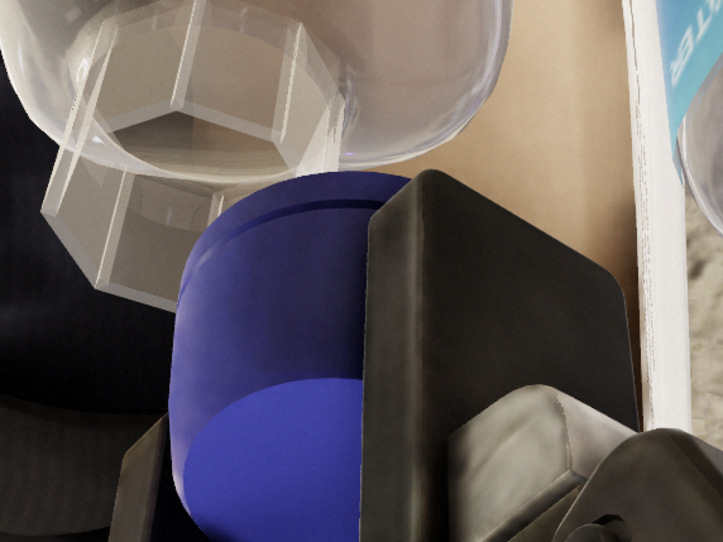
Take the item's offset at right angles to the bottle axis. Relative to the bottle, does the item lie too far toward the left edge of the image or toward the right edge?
It lies too far toward the right edge.
